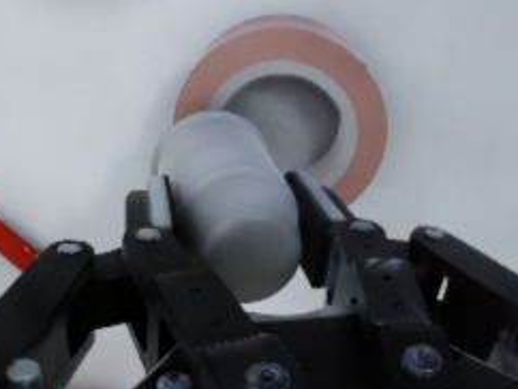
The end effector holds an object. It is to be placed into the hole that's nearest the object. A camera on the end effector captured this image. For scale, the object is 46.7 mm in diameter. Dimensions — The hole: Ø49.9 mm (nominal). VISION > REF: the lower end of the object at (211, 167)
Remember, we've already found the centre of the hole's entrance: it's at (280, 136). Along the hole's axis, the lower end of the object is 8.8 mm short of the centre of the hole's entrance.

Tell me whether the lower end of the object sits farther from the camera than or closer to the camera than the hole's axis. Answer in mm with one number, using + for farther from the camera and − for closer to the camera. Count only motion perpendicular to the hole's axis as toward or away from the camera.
13

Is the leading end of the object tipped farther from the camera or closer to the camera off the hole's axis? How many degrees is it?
Farther, 7.8 degrees

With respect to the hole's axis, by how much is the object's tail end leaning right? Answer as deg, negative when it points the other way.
15.0

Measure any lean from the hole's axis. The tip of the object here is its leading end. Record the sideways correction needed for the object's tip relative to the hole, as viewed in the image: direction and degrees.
Right, 15.0°
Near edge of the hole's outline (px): (289, 74)
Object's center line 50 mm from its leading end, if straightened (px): (190, 241)
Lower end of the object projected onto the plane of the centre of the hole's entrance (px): (214, 158)
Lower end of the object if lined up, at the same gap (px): (280, 145)
